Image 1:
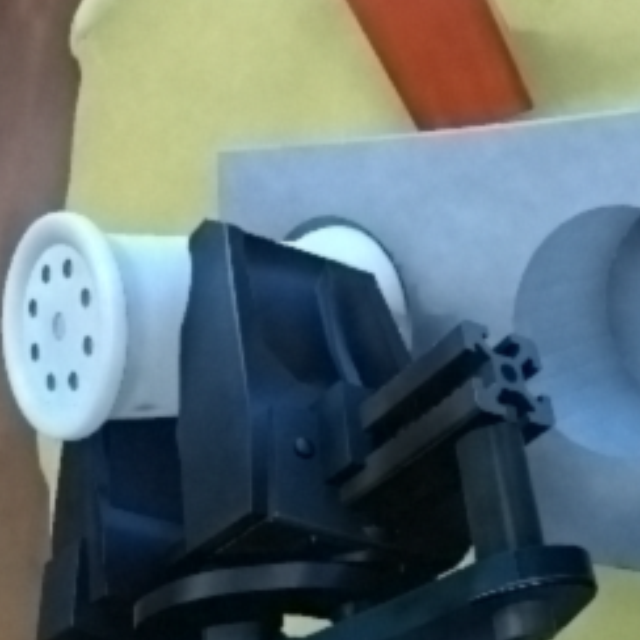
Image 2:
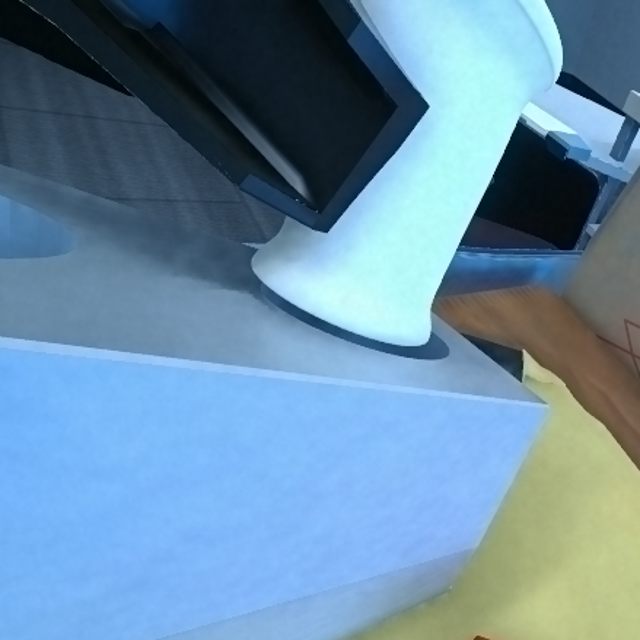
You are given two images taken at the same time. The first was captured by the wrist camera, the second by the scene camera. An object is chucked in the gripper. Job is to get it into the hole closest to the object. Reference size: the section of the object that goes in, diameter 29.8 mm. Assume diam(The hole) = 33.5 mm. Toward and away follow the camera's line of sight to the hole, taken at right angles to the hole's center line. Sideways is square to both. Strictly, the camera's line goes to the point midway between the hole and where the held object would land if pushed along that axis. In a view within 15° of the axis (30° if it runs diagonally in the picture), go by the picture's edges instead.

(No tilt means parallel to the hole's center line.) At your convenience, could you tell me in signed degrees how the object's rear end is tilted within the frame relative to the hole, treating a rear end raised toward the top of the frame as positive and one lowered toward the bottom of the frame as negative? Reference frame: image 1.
+5°
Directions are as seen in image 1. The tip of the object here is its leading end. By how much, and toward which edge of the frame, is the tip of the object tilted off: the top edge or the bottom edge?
5° toward the bottom edge
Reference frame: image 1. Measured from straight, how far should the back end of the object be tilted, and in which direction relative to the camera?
2°, toward the camera
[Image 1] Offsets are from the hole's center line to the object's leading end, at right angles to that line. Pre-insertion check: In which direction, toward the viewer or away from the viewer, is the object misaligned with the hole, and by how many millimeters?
Toward the viewer, 3.7 mm
